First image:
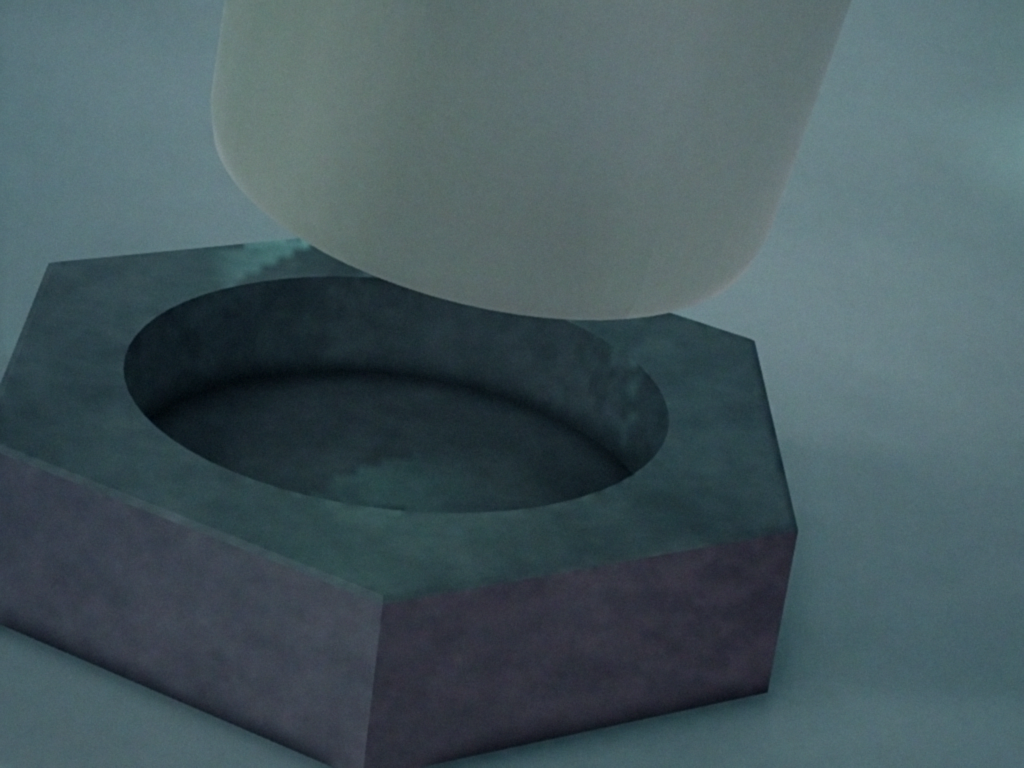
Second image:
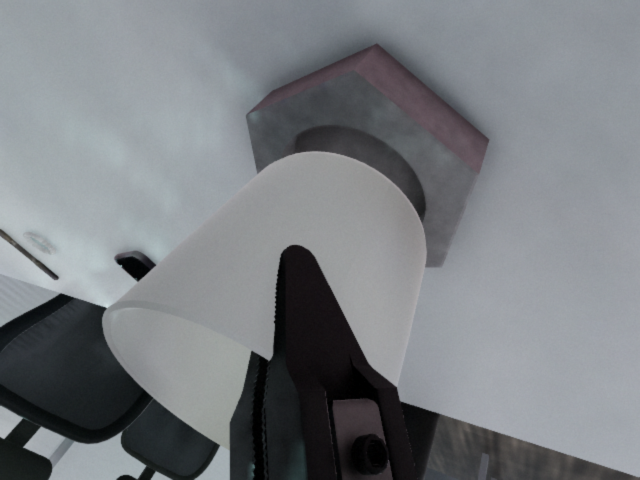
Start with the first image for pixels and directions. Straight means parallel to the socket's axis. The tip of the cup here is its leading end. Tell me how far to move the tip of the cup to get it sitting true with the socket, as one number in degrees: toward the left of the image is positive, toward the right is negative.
-6°
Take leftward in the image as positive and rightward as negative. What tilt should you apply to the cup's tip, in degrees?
-6°
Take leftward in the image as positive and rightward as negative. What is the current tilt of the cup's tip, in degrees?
6°
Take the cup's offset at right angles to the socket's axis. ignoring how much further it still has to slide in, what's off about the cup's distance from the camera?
it's too close
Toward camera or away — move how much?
15.2 mm away from the camera.
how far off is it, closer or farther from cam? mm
closer, 15.2 mm
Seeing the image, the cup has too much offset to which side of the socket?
The right
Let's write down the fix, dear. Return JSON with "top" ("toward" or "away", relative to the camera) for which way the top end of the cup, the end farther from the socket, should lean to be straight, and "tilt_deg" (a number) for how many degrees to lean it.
{"top": "away", "tilt_deg": 6}
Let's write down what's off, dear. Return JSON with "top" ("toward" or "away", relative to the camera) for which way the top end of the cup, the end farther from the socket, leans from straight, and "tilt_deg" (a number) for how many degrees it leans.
{"top": "toward", "tilt_deg": 6}
